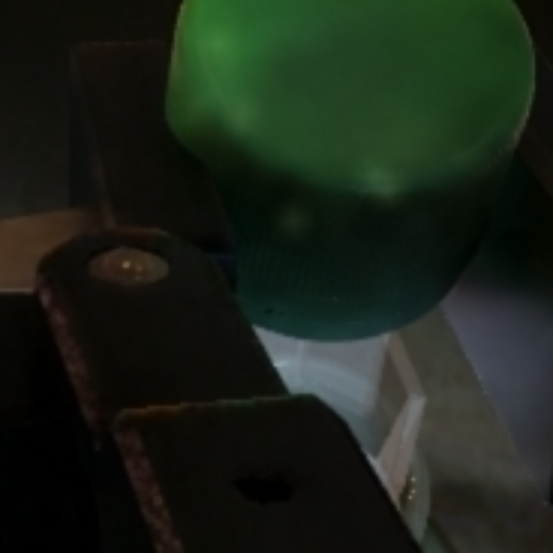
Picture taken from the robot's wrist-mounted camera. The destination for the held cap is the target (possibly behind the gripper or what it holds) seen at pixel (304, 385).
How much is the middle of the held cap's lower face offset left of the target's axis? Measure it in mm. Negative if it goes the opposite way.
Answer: 1.2
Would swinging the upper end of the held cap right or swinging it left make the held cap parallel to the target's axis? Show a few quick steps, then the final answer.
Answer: Bottom at (313, 203)
20 mm back along its center line: (350, 61)
If it were straight, that would be at (330, 63)
The difference has a component of 19.9 px right
At about 14.39 px/mm, that's 19.9 / 14.39 = 1.4 mm
Its upper end leans asin(1.4 / 20) = 4° that way, so its bottom points left
=> left
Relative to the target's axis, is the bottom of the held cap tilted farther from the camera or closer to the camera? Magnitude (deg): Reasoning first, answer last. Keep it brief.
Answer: Bottom at (313, 203)
20 mm back along its center line: (350, 61)
If it were straight, that would be at (330, 63)
The difference has a component of 4.5 px farther from the camera
At about 11.43 px/mm, that's 4.5 / 11.43 = 0.4 mm
Its upper end leans asin(0.4 / 20) = 1° that way, so its bottom points closer to the camera
=> 1° closer
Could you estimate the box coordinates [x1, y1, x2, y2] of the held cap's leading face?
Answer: [156, 76, 473, 344]
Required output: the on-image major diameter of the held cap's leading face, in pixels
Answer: 321
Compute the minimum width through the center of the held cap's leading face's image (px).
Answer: 262
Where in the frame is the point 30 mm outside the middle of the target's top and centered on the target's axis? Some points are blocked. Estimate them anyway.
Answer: (327, 218)
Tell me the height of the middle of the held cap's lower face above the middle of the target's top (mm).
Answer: 26.1
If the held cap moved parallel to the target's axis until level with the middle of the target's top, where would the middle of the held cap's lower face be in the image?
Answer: (295, 349)
